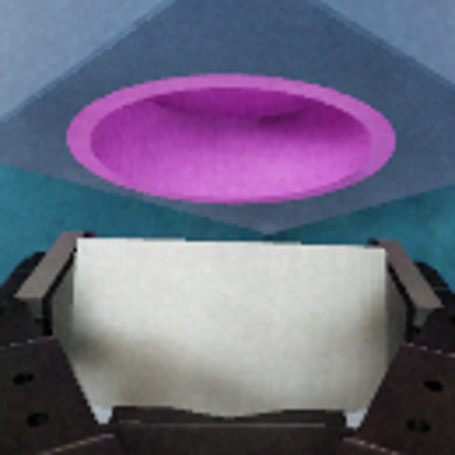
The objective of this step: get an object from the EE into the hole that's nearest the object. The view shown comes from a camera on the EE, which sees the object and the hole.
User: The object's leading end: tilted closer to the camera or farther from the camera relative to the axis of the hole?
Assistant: closer
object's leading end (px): x=232, y=244
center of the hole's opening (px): x=231, y=153
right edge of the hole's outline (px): x=370, y=155
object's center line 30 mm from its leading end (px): x=227, y=389
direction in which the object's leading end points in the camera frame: [0.03, -0.99, 0.16]
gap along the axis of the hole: 22.9 mm
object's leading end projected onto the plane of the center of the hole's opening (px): x=233, y=146
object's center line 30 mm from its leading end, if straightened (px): x=230, y=392
